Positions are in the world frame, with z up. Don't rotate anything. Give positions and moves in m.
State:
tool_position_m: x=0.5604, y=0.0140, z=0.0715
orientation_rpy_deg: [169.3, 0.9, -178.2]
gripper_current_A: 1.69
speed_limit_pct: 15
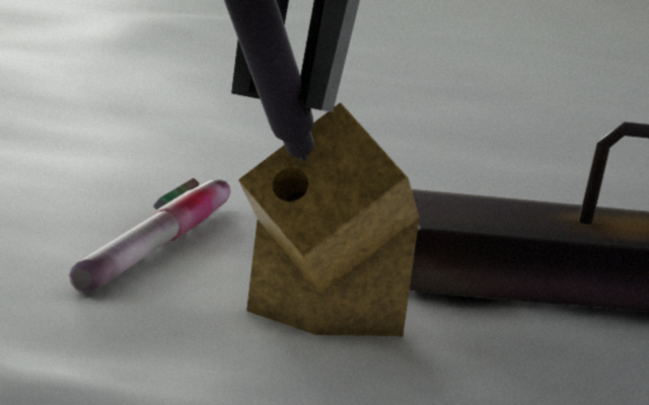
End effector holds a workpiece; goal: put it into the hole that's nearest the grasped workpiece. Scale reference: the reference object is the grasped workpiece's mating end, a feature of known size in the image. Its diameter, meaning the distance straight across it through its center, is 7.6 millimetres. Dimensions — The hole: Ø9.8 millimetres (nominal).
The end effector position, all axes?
x=0.5604, y=0.0140, z=0.0715
